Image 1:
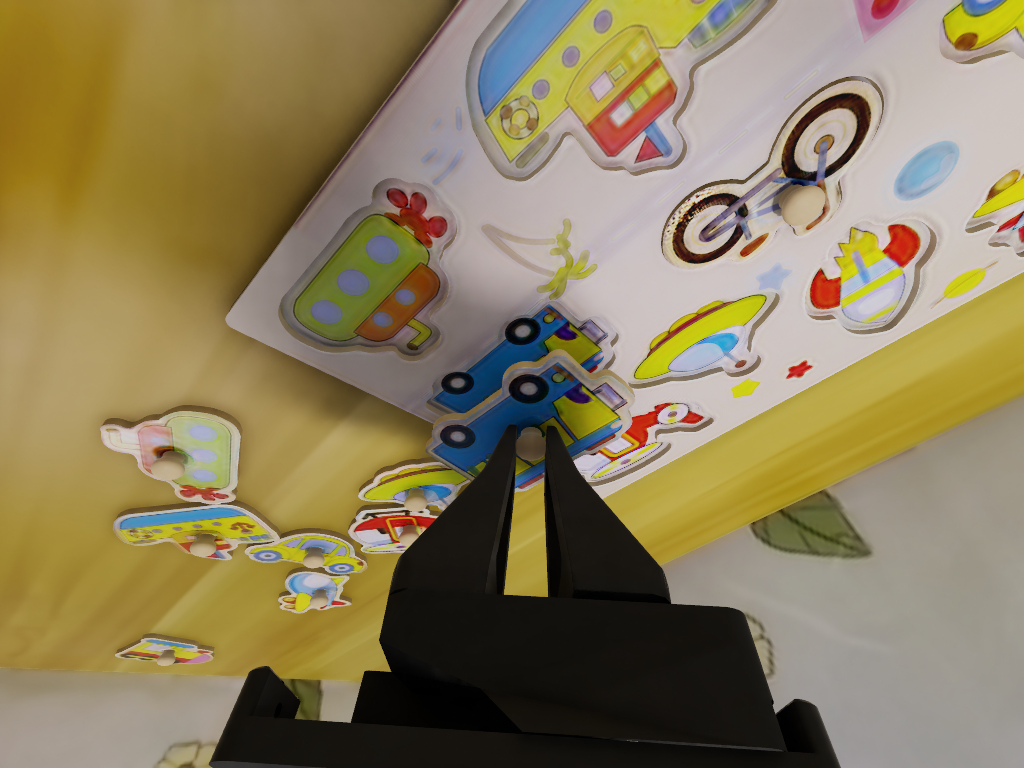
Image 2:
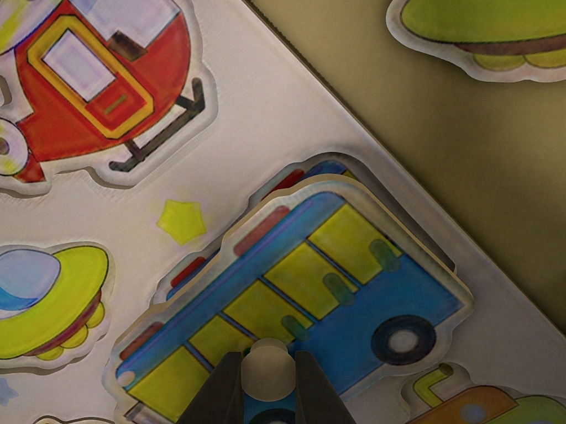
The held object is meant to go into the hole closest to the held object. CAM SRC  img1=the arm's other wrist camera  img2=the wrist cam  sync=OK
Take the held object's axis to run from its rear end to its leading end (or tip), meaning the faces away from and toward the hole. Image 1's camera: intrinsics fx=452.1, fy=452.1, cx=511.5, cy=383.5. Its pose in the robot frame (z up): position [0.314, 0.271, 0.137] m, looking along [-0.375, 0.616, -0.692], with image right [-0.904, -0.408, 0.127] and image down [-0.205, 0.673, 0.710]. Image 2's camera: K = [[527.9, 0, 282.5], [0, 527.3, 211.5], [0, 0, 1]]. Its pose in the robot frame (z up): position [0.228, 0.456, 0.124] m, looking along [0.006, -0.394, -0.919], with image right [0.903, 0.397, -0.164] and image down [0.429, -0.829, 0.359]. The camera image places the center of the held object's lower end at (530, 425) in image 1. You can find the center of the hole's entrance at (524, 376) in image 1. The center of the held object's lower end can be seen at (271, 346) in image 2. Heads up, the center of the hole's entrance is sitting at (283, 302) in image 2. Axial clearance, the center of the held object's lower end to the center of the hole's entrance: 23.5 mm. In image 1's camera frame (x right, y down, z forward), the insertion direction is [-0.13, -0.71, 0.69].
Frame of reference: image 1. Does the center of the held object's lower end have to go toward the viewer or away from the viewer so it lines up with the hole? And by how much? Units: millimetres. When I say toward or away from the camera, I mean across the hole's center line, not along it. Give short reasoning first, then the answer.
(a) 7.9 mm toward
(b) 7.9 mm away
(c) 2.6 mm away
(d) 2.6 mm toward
Image 1: leading end at (530, 425), hole at (524, 376)
Image 2: leading end at (271, 346), hole at (283, 302)
Let g be the gap along the axis, d the offset away from image 1's camera, and s the offset to the right in image 1
s ≈ -1.8 mm
In image 1 it looks 18.7 mm out along the axis: 0.71 g + 0.7 d = 18.7
In image 2 it looks 9.9 mm out along the axis: 0.53 g - 0.77 d + 0.36 s = 9.9
Solving: g = 23.7 mm, d = 2.6 mm
So: d
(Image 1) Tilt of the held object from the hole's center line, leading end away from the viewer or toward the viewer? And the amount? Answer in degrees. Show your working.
If it were straight, the held object would be seen about 52° from end-on
It's seen about 46° from end-on
Its rear end leans 52 - 46 = 6° toward the viewer, so its leading end points away from the viewer
So: 6° away
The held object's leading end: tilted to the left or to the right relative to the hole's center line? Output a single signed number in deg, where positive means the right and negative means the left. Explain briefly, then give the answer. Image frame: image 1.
Leading end at (530, 425)
10 mm back along its center line: (529, 445)
If it were straight, that would be at (534, 446)
The difference has a component of 4.1 px to the left
At about 2.73 px/mm, that's 4.1 / 2.73 = 1.5 mm
Its rear end leans asin(1.5 / 10) = 9° that way, so its leading end points to the right
So: 9
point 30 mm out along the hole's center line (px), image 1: (536, 433)
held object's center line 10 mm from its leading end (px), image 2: (270, 380)
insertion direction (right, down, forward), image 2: [0.16, -0.36, 0.92]
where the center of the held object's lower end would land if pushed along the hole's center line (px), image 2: (288, 292)
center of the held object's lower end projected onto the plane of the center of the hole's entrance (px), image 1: (521, 382)
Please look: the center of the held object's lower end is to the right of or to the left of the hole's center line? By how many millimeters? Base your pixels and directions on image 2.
0.5 mm right
